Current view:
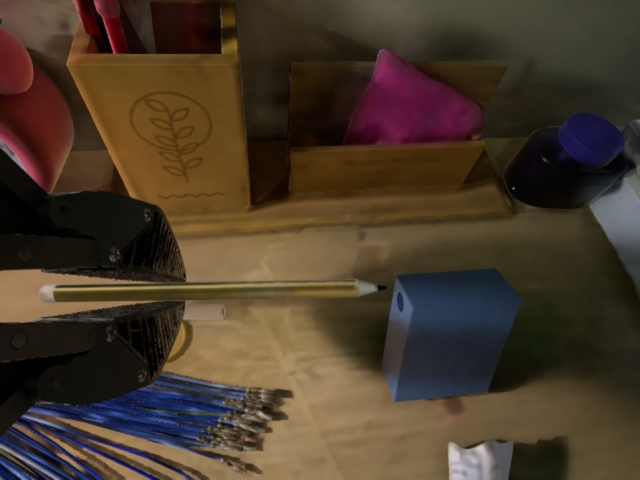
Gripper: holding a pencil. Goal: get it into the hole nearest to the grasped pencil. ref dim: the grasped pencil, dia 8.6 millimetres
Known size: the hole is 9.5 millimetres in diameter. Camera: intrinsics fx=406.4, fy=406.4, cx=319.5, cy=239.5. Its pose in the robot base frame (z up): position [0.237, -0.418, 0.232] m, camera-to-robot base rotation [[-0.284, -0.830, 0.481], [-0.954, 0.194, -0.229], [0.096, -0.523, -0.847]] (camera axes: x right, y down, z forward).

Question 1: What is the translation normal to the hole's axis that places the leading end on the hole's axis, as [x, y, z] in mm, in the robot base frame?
[-7.5, 1.3, -0.7]

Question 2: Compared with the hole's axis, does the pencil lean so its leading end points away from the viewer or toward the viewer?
toward

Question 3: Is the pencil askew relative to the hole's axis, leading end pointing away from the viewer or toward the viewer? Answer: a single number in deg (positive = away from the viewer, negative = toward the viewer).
-6

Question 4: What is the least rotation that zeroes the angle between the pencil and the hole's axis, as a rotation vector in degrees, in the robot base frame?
[4, -1, 5]

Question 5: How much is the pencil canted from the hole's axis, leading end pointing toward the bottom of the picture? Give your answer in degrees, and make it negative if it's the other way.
3

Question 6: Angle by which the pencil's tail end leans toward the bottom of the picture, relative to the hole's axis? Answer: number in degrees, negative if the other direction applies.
-3

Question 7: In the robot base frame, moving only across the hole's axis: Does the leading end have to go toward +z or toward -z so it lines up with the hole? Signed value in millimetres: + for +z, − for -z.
-0.7

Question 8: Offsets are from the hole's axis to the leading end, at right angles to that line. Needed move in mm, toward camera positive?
2.3 mm

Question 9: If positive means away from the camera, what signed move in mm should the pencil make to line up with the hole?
-2.3 mm

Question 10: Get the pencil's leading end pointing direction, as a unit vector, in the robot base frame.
[-0.26, -0.96, 0.08]

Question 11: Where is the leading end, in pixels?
(387, 287)

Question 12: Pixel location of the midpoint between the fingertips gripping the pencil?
(176, 291)

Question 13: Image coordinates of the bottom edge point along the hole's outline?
(401, 312)

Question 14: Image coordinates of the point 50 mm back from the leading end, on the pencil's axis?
(284, 289)

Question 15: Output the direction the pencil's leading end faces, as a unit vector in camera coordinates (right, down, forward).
[1.00, -0.01, 0.03]

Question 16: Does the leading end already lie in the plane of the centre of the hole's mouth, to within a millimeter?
no

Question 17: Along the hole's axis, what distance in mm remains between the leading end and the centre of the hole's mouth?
5.0 mm

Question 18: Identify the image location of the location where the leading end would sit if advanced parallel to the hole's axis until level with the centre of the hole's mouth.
(397, 287)

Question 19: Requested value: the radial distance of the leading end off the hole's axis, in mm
7.6 mm
